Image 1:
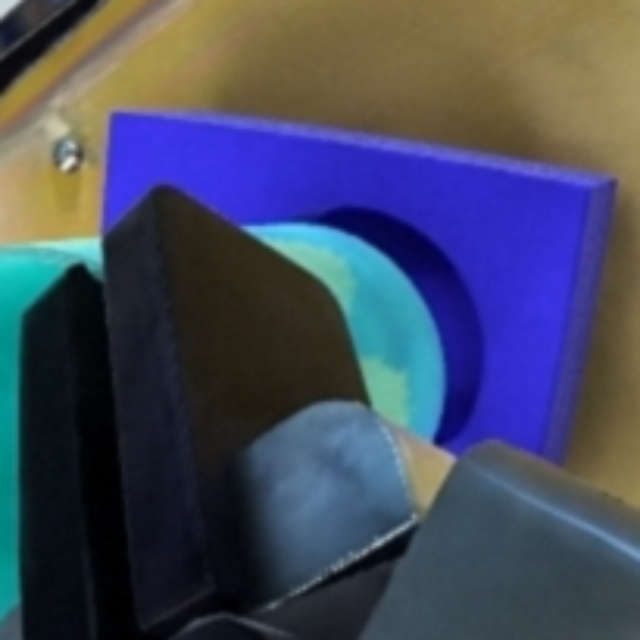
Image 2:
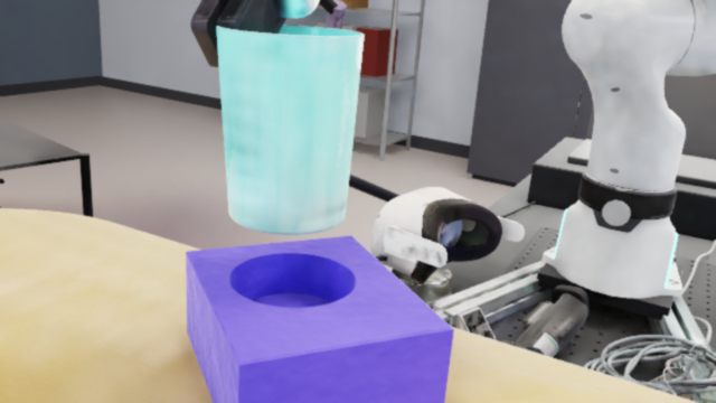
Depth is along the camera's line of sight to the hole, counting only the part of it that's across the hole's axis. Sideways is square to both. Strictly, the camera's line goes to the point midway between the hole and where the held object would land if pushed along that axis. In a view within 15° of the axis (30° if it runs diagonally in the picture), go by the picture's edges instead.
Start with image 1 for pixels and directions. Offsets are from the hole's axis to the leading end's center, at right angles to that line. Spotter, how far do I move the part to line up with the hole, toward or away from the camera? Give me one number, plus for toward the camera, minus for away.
-3.7 mm
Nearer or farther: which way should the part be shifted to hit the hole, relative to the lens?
Farther
